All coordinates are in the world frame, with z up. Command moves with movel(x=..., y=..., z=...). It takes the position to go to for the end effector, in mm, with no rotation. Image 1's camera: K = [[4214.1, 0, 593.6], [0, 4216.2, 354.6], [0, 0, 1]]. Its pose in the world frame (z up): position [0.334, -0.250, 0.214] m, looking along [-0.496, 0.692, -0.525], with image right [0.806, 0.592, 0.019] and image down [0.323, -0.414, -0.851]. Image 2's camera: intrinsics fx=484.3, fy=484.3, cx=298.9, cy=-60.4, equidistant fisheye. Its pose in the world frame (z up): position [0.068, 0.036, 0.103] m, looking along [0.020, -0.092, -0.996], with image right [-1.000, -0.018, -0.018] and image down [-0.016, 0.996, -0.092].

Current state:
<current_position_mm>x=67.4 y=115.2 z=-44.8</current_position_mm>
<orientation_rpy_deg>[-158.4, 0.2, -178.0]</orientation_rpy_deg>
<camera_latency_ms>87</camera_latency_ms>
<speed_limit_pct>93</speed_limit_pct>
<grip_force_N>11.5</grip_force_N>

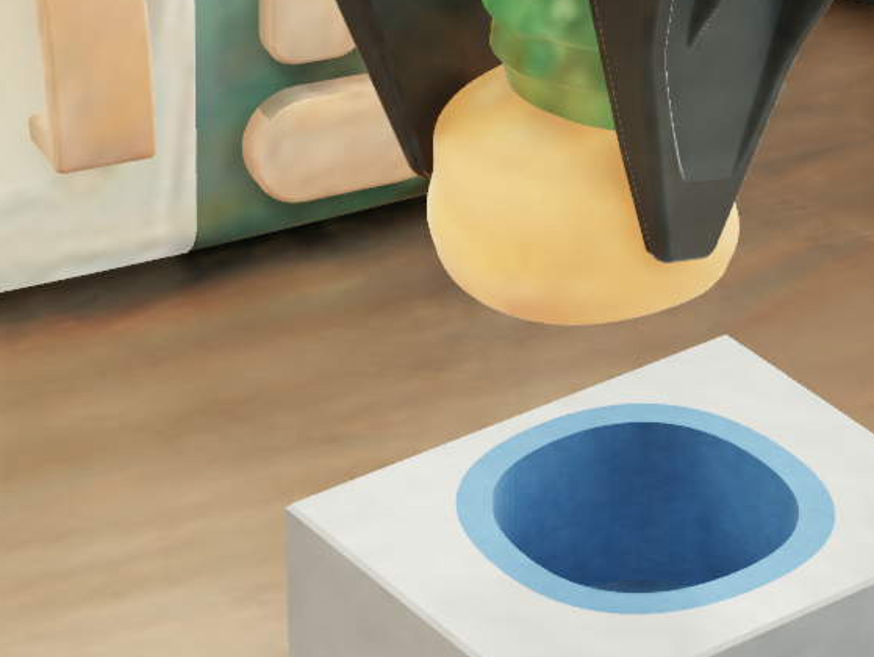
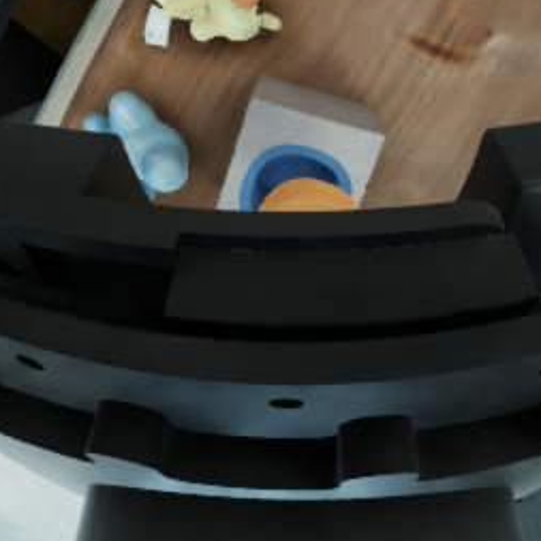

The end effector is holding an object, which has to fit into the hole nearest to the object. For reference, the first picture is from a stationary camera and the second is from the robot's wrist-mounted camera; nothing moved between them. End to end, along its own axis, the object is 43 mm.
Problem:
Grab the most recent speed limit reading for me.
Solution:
93%
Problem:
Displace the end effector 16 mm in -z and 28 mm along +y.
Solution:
movel(x=67.4, y=143.2, z=-60.8)
